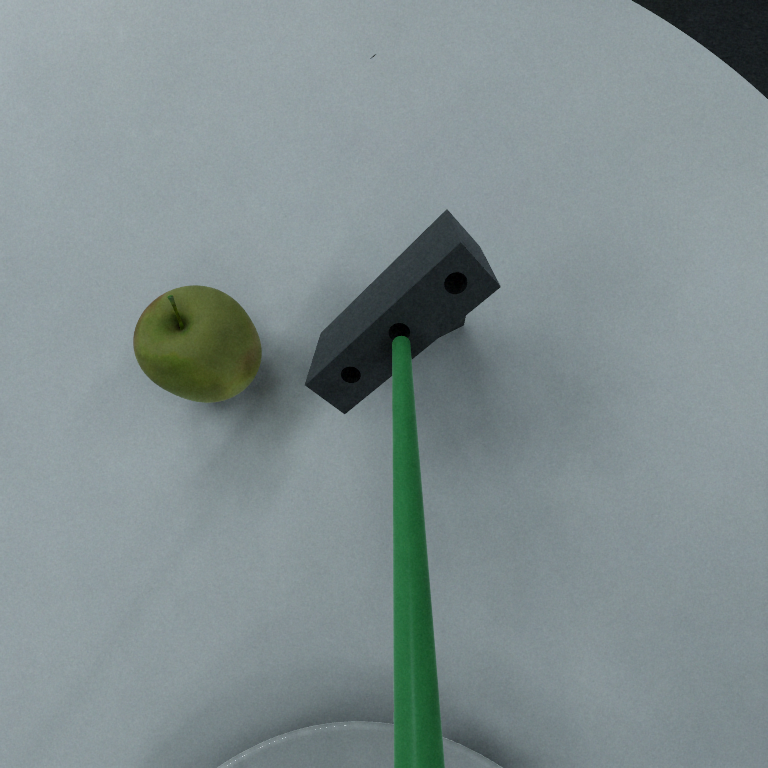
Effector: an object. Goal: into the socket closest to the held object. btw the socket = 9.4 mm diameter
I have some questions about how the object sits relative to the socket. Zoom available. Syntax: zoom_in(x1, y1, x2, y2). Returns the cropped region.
zoom_in(350, 300, 450, 400)
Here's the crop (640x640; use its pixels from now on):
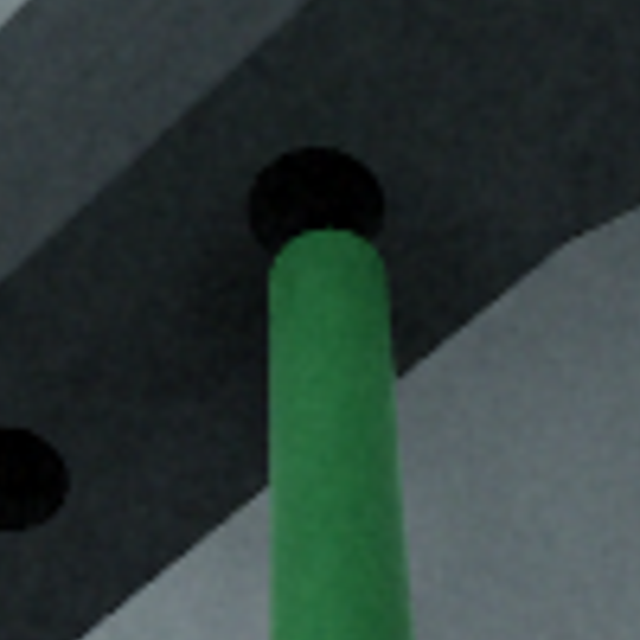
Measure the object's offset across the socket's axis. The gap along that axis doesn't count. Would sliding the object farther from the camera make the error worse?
Yes
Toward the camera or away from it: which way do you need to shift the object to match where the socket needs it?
Toward
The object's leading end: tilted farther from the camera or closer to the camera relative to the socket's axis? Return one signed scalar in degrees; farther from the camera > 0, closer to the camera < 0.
2
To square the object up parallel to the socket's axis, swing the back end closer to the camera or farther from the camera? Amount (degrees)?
farther, 2°
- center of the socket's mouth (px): (315, 209)
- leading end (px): (327, 281)
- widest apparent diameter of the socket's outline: 138 px
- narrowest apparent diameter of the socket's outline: 121 px
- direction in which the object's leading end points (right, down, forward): [0.01, -0.55, 0.83]
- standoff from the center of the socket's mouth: 5.2 mm
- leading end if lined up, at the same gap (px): (316, 246)
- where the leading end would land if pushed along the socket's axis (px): (327, 243)
